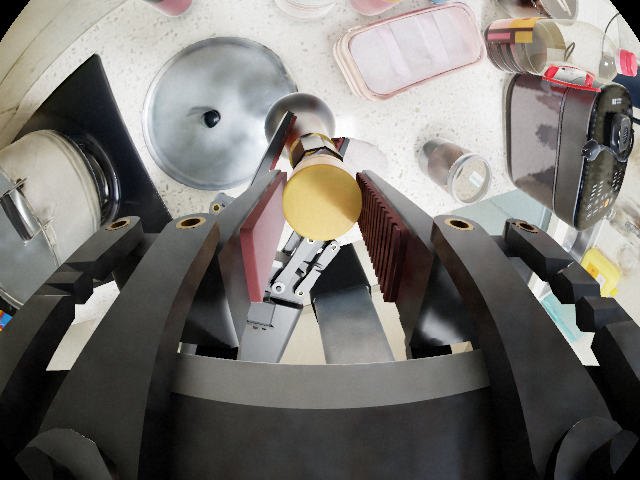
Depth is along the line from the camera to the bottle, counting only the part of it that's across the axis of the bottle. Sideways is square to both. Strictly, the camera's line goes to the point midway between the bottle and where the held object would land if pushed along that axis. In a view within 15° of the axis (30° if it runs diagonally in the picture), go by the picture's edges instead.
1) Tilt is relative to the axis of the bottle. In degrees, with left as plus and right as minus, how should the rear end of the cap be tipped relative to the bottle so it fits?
-5°
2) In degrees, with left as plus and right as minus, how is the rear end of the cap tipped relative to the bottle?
+5°
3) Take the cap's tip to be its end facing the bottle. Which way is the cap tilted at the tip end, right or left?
Right
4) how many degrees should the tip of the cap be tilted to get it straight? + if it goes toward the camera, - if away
+10°
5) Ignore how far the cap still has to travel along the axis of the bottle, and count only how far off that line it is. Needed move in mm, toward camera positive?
6 mm
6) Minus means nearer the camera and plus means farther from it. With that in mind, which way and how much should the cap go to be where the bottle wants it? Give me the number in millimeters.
-6 mm
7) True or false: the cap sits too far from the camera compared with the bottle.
True
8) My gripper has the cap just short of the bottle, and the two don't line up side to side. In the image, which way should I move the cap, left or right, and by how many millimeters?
Right, 2 mm
